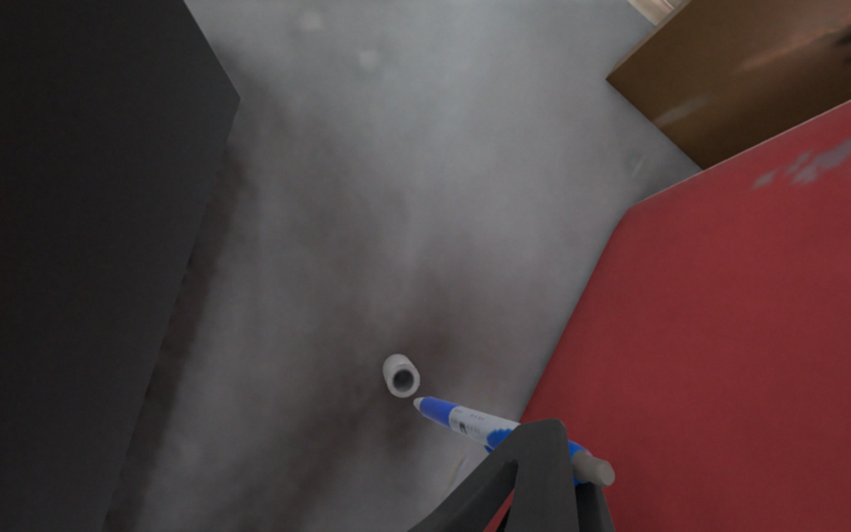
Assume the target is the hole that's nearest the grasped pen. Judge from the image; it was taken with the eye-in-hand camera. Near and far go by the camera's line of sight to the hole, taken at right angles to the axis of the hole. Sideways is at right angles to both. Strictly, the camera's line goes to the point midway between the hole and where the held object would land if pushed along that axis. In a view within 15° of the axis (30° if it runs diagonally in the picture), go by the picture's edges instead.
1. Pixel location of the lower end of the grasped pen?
(416, 402)

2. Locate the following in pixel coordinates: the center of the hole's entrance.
(403, 380)

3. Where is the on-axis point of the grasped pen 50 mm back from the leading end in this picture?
(449, 415)

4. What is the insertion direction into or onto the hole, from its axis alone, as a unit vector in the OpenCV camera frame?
[-0.18, 0.10, 0.98]

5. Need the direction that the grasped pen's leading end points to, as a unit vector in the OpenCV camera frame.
[-0.31, 0.24, 0.92]

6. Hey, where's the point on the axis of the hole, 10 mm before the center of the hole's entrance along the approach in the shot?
(405, 384)

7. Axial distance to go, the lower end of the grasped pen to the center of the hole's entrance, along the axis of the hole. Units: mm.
Unclear when looking along the axis: roughly 18 to 43 mm. A look from the side would help.

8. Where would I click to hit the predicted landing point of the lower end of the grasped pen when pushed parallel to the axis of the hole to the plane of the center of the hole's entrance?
(410, 390)

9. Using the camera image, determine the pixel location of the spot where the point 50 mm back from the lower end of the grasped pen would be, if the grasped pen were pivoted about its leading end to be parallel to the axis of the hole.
(434, 435)

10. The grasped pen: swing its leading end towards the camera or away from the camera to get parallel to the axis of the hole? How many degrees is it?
Towards, 4 degrees

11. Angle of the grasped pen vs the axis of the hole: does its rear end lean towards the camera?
Yes

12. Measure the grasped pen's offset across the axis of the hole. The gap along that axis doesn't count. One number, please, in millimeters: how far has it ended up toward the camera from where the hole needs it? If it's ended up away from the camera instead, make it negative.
-8.2 mm

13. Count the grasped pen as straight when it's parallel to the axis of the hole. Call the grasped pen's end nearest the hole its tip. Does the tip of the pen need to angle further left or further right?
Further right

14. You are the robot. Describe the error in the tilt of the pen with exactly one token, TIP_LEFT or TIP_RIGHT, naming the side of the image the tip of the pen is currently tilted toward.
TIP_LEFT
